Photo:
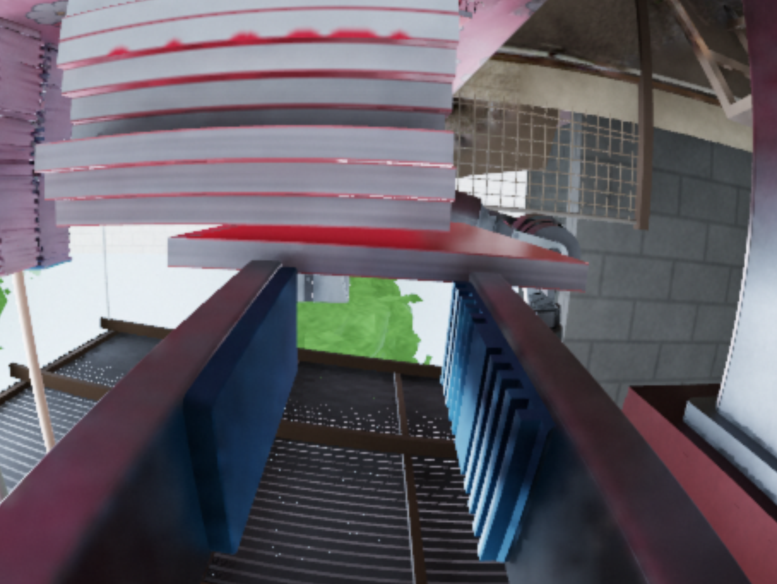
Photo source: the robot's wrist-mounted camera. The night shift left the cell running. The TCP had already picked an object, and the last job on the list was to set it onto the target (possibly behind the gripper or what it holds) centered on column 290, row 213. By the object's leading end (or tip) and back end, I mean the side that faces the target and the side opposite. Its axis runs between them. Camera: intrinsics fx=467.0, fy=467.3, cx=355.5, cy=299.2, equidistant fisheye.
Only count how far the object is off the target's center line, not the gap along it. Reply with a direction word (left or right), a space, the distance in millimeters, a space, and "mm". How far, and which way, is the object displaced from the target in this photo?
right 27 mm
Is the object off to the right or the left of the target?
It's off to the right.
